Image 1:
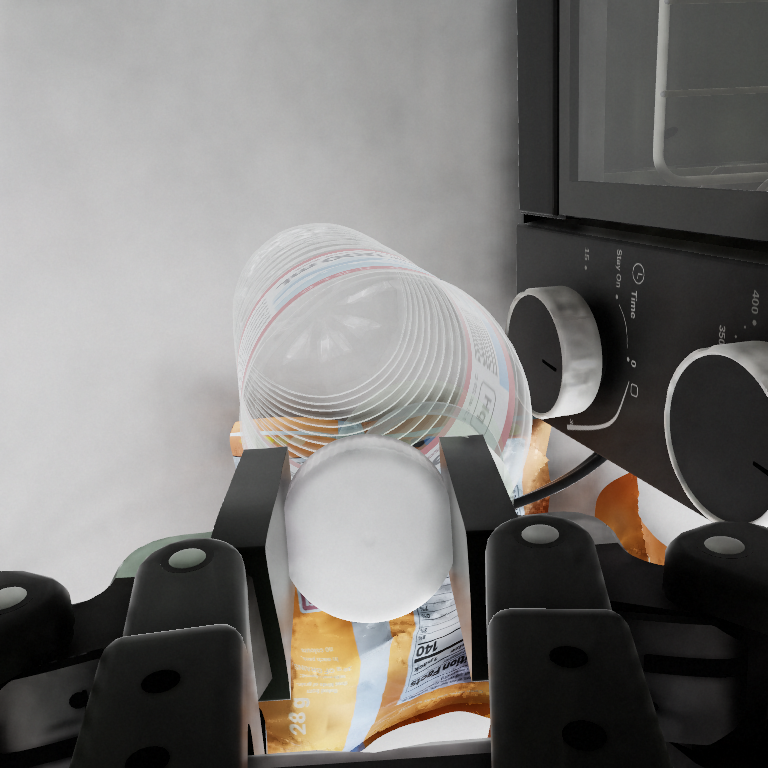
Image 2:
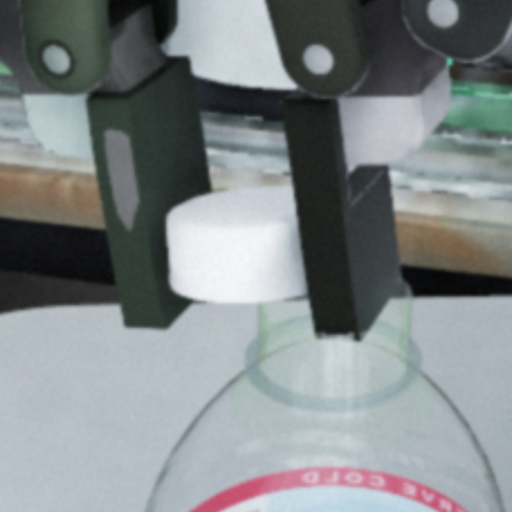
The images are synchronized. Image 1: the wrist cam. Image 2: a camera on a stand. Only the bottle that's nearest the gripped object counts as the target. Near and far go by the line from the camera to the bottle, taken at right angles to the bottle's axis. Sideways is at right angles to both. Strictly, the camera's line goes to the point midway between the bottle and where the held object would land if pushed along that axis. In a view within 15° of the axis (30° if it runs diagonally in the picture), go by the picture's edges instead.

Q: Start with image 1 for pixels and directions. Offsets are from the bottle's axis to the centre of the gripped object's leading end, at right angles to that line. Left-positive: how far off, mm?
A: 12 mm
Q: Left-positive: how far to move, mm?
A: -12 mm
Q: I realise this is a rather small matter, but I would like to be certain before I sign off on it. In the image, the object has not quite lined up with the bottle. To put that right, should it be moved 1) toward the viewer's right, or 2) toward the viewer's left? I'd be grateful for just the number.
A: 1
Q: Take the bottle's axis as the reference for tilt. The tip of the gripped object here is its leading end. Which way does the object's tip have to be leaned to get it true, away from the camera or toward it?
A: Toward
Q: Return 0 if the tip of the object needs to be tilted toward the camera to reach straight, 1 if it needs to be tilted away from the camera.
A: 0
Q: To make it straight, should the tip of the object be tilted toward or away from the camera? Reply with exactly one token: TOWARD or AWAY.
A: TOWARD
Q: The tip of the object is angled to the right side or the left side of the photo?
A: It is angled to the right side.
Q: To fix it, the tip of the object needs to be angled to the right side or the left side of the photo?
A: It needs to be angled to the left side.
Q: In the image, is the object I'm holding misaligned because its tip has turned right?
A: Yes
